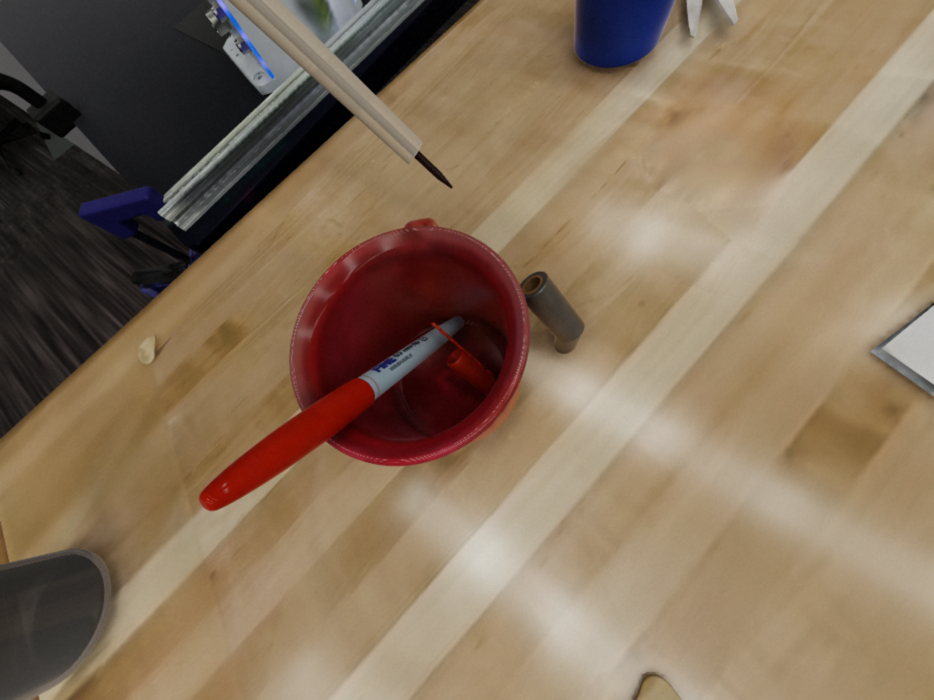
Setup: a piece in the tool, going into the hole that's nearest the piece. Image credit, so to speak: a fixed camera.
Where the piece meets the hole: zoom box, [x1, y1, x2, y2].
[300, 100, 600, 400]
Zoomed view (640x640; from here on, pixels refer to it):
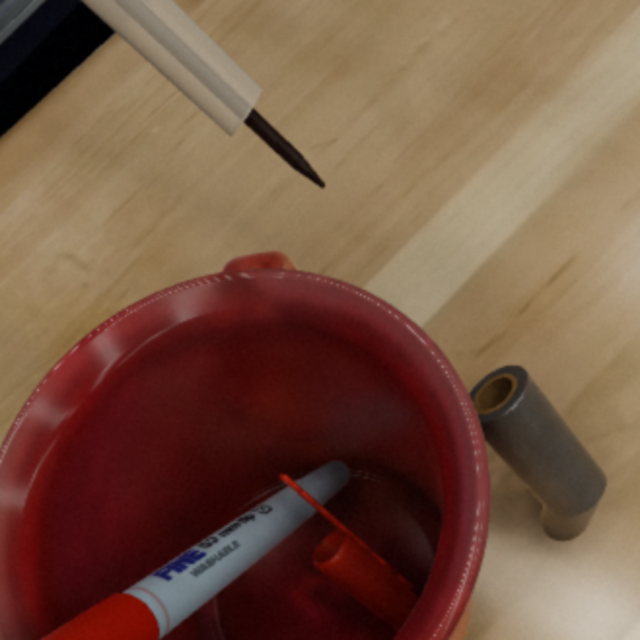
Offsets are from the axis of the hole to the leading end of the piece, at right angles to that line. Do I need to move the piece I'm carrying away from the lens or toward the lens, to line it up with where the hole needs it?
I need to move it away from the lens.
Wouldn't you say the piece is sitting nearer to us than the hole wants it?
Yes
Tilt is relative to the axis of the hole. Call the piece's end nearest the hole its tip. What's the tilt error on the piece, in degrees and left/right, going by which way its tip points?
7° right
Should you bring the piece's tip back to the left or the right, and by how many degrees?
The left, 7°
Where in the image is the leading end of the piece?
(324, 186)
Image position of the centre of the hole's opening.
(494, 393)
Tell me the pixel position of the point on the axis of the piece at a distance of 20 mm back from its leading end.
(224, 92)
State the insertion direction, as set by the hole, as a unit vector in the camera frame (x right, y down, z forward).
[0.65, 0.52, 0.55]
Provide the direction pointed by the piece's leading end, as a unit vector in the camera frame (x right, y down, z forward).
[0.73, 0.43, 0.53]
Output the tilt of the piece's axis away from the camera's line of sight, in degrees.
77
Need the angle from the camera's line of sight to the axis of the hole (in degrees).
57
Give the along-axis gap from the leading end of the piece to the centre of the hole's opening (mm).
55
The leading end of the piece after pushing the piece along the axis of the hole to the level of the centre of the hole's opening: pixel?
(498, 397)
